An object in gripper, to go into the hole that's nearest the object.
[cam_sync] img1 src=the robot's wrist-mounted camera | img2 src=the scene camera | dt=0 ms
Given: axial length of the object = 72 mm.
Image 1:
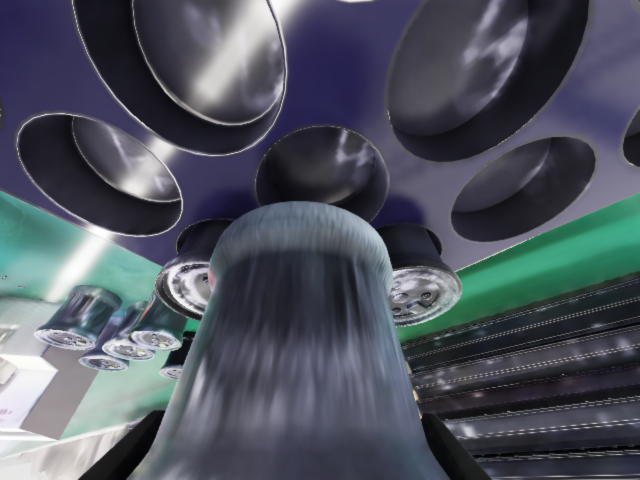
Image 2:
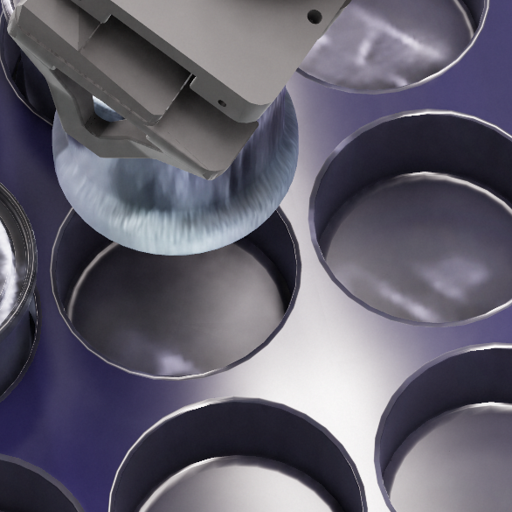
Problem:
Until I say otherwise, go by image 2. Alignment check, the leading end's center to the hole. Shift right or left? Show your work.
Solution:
Leading end at (176, 152), hole at (176, 268)
Gap along the axis ≈ 50.8 mm
Pushed straight in, it lands at (180, 241)
Its miss has a component of 4.7 px right
Scale that way ≈ 3.35 px/mm
Offset = 4.7 / 3.35 = 1.4 mm
Answer: left
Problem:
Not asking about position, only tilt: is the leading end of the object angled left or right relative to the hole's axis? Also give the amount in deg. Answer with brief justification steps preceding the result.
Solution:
Leading end at (176, 152)
10 mm back along its center line: (175, 133)
If it were straight, that would be at (175, 133)
The difference has a component of 0.1 px left
At about 3.49 px/mm, that's 0.1 / 3.49 = 0.0 mm
Its rear end leans asin(0.0 / 10) = 0° that way
Answer: 0 degrees
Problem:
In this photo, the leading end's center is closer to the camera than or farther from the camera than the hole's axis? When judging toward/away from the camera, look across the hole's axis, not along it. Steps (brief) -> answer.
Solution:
Image 2: leading end at (176, 152), hole at (176, 268)
Image 1: leading end at (303, 267), hole at (321, 193)
Let g be the gap along the axis, d the offset away from image 2's camera, and s the offset to the right in image 2
s ≈ 1.4 mm
In image 2 it looks 33.4 mm out along the axis: 0.5 g + 0.86 d = 33.4
In image 1 it looks -8.7 mm across the axis (right is positive): -0.87 d - 0.49 s = -8.7
Solving: g = 51.0 mm, d = 9.2 mm
Answer: farther
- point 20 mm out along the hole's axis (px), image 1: (321, 215)
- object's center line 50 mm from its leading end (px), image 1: (296, 408)
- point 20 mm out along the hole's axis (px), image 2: (175, 233)
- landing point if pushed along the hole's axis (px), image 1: (306, 198)
